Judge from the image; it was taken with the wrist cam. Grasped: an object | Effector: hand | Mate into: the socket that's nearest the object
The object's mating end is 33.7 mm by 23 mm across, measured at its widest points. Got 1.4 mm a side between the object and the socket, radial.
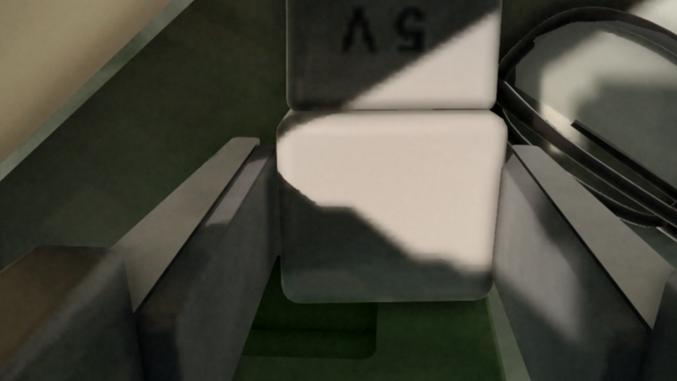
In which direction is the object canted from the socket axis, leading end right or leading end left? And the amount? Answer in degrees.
1 degree left
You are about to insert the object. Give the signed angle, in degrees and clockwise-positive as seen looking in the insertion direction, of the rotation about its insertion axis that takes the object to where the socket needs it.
+4°
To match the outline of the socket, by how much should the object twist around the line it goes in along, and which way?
Clockwise, 4°.
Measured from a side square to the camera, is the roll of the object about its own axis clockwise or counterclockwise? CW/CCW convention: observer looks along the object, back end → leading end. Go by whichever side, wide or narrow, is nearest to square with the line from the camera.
counterclockwise
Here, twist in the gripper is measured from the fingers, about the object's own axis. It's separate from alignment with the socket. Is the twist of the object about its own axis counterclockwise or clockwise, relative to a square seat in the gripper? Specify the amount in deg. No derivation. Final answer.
3 degrees counterclockwise
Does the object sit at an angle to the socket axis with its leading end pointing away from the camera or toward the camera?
toward
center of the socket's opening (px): [274, 300]
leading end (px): [384, 274]
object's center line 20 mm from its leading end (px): [385, 163]
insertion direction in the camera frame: [0.00, 0.85, 0.52]
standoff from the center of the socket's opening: 3.9 mm
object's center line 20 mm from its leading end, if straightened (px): [386, 173]
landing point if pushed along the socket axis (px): [384, 291]
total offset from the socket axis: 19.5 mm
